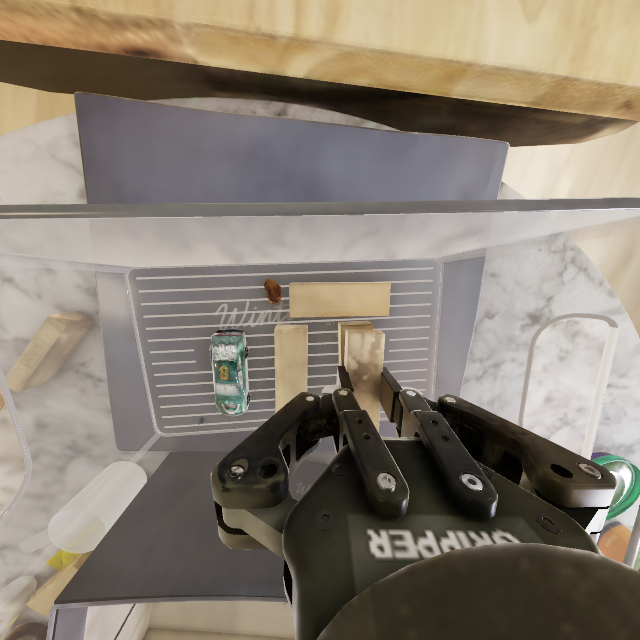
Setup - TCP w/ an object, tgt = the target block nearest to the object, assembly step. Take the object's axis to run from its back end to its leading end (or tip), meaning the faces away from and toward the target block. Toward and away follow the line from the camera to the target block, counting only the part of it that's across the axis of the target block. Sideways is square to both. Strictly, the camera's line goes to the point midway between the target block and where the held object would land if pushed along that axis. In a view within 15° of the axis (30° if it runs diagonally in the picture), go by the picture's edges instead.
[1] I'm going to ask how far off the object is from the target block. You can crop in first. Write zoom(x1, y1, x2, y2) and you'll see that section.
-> zoom(270, 280, 450, 460)
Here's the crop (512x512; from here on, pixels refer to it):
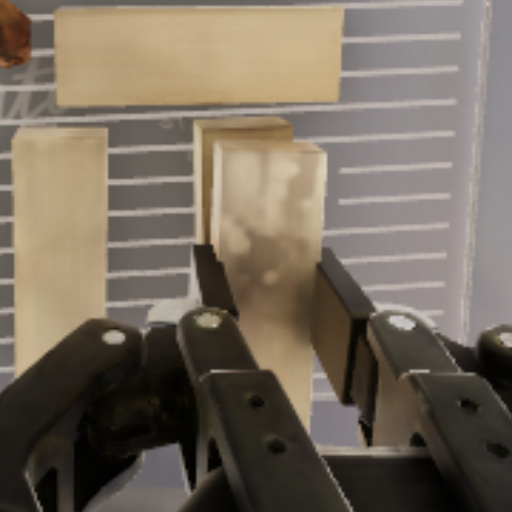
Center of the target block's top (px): [248, 259]
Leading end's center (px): [255, 277]
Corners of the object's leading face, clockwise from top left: [214, 139], [310, 141], [294, 408], [203, 407]
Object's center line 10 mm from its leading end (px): [263, 293]
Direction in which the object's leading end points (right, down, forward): [-0.02, -0.13, 0.99]
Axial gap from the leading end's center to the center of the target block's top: 6.4 mm
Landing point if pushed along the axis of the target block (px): [250, 267]
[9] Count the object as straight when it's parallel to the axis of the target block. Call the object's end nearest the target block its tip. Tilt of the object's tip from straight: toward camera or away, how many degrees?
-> Away, 3.8°
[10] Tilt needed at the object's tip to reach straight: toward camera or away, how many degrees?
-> Toward, 3.8°
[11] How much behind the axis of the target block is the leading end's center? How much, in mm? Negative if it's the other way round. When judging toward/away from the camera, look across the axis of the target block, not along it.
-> 2.4
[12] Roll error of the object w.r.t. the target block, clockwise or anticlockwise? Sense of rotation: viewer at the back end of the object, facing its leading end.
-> Clockwise
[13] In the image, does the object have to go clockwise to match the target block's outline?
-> No.
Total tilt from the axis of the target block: 3.9°
